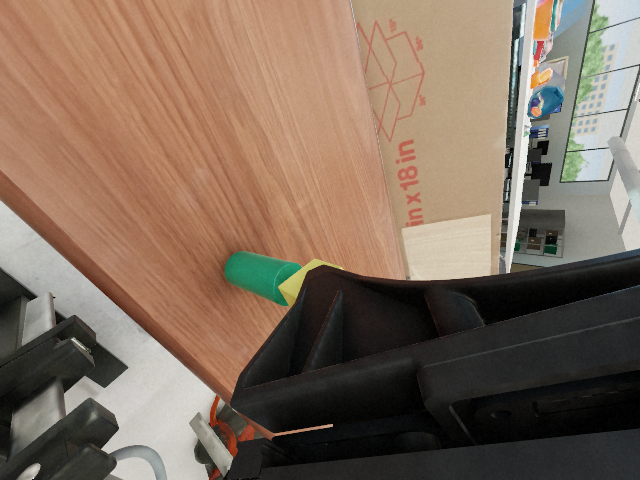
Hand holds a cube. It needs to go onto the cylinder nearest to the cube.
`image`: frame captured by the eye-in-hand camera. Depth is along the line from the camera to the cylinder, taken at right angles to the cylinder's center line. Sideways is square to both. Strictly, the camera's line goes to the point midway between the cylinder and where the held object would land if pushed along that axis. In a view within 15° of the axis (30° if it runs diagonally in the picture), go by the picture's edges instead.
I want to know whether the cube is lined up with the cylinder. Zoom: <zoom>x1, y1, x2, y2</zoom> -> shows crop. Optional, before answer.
<zoom>230, 230, 340, 340</zoom>
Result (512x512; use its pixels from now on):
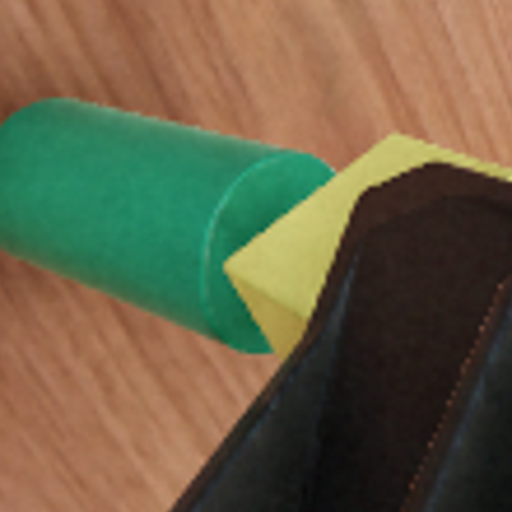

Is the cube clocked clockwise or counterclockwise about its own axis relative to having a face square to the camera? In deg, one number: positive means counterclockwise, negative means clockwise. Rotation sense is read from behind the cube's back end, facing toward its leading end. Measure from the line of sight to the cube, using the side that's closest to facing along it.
-27

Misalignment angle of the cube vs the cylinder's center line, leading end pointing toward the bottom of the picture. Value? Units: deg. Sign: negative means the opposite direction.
-6

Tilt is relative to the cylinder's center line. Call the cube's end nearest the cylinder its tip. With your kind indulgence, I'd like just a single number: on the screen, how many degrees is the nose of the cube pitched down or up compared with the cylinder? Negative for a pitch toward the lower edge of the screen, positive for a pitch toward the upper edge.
+6°

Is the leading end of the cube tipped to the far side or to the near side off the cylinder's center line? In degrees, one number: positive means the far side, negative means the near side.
15

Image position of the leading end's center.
[355, 274]

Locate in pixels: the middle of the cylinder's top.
[284, 253]

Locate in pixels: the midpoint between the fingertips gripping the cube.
[463, 255]

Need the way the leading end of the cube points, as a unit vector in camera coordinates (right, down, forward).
[-0.55, -0.10, 0.83]

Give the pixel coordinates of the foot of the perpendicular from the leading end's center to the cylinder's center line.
[341, 272]

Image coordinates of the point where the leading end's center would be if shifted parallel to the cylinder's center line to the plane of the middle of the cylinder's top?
[298, 255]
